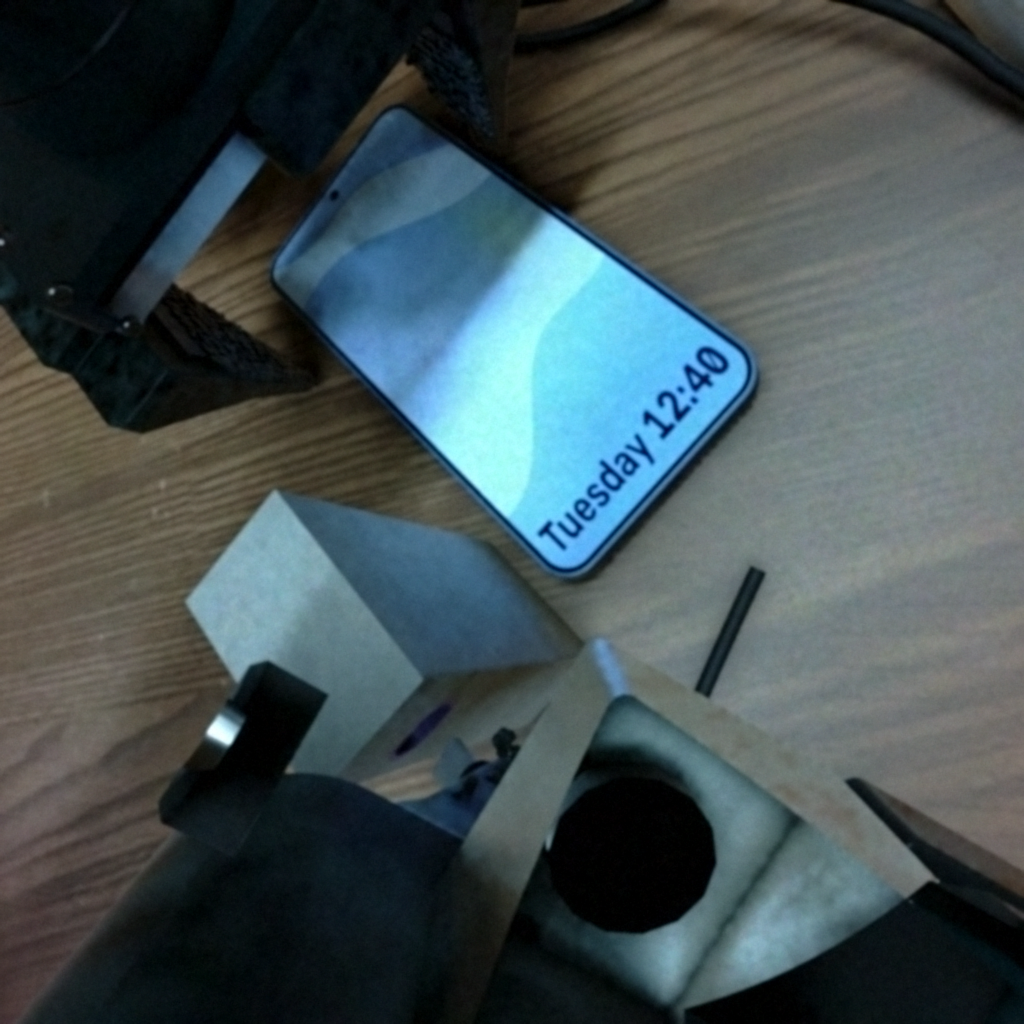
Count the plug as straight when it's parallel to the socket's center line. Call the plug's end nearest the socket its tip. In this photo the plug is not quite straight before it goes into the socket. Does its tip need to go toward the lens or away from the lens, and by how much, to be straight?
Toward the lens, 25.1°

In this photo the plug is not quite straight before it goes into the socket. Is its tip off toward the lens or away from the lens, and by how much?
Away from the lens, 25.1°
